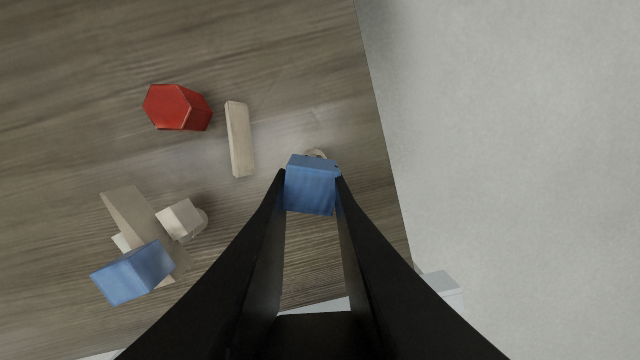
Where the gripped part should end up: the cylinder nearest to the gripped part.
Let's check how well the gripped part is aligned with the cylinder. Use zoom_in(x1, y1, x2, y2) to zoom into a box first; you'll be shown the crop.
zoom_in(280, 120, 380, 220)
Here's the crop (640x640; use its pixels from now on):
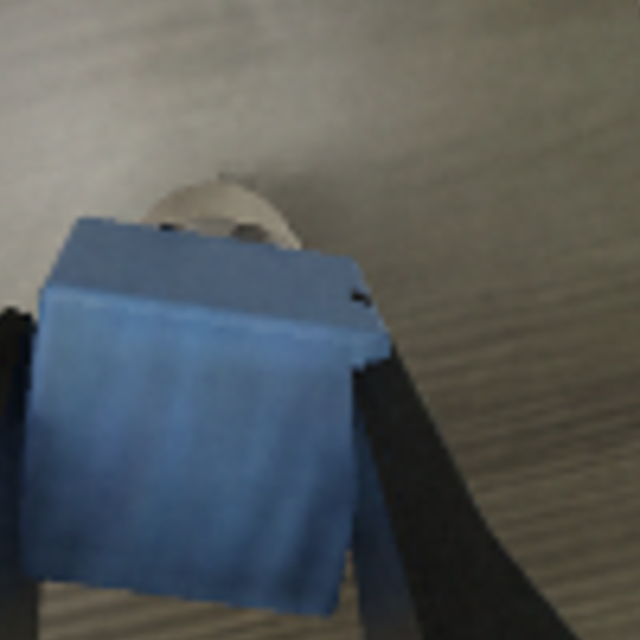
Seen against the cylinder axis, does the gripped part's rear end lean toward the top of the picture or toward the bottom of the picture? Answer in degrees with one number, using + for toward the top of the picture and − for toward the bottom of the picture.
-7
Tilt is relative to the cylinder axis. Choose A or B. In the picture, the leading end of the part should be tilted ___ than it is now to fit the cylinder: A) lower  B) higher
A
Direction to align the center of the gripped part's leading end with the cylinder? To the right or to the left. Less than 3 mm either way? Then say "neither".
neither
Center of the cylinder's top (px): [206, 351]
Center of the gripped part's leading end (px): [199, 359]
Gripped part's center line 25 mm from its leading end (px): [196, 442]
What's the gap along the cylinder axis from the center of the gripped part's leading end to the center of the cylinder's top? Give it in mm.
Hard to tell when looking along the axis: probably 0 to 13 mm. A look from the side would settle it.
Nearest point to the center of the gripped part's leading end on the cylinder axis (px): [206, 358]
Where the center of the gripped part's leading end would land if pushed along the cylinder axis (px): [200, 352]
